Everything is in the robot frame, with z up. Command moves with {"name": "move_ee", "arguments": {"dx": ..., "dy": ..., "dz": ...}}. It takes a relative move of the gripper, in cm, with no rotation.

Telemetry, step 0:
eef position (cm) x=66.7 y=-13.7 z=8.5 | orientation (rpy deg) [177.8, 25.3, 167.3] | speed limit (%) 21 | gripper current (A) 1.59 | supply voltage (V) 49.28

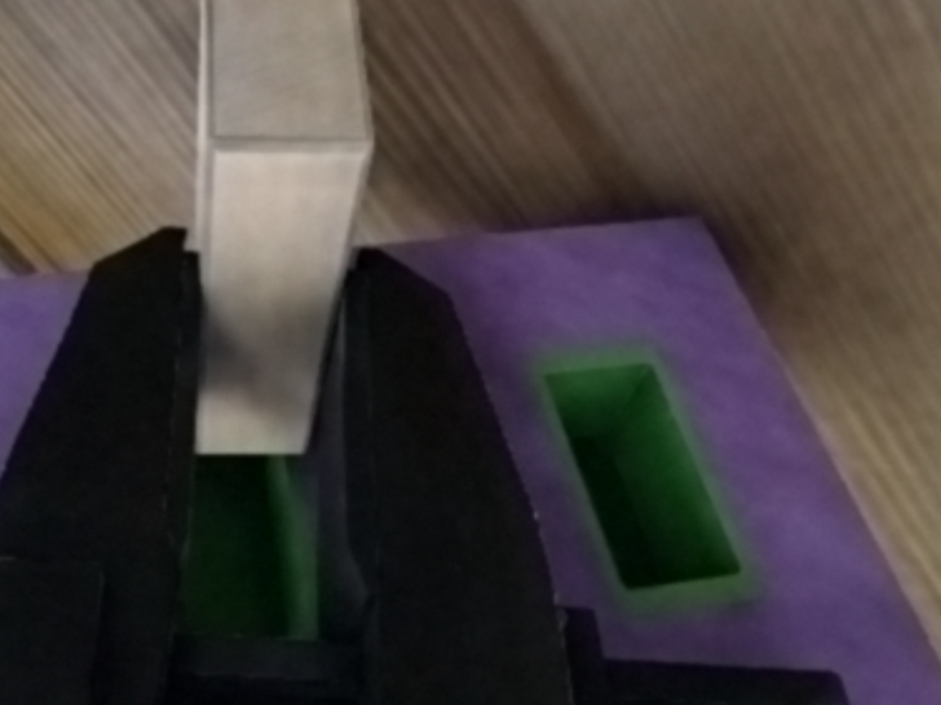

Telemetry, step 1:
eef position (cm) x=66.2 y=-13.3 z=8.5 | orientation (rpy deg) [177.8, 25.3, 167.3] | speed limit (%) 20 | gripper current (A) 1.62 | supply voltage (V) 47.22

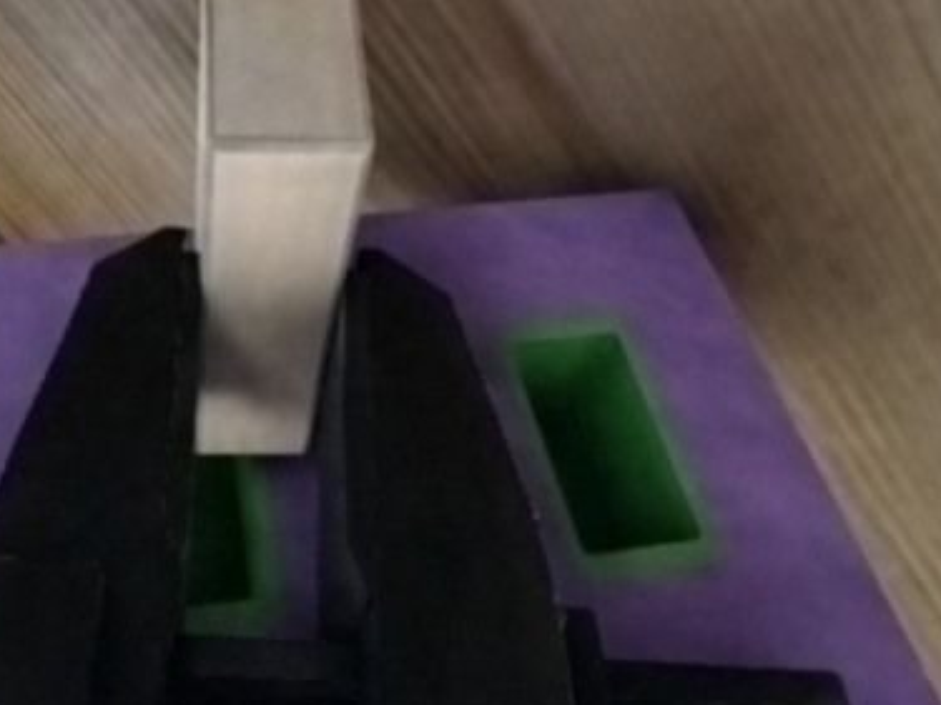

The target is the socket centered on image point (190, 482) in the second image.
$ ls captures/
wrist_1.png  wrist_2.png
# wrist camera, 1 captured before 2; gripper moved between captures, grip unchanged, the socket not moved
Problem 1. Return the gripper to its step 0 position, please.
{"name": "move_ee", "arguments": {"dx": 0.5, "dy": -0.4, "dz": 0.0}}
